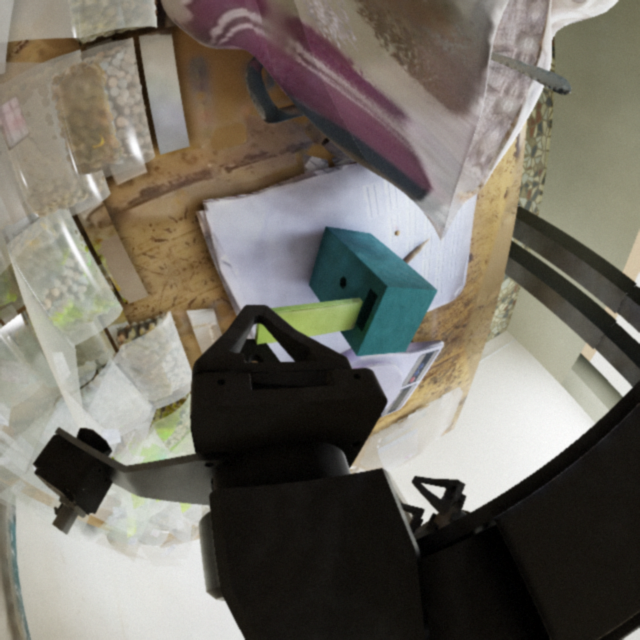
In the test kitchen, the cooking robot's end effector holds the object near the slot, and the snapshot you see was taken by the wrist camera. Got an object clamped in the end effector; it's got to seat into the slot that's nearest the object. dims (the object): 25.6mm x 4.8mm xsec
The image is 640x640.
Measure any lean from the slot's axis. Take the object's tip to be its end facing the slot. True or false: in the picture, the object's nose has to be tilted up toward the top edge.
False
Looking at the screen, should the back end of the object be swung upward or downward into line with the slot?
upward
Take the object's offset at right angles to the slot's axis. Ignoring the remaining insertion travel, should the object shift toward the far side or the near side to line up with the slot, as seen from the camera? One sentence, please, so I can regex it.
It should shift toward the near side.
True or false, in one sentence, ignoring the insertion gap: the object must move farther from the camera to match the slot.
False, it must not move farther from the camera.
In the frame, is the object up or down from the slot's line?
It's down from the line in the frame.
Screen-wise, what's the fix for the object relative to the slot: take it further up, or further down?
Take it further up on the screen.
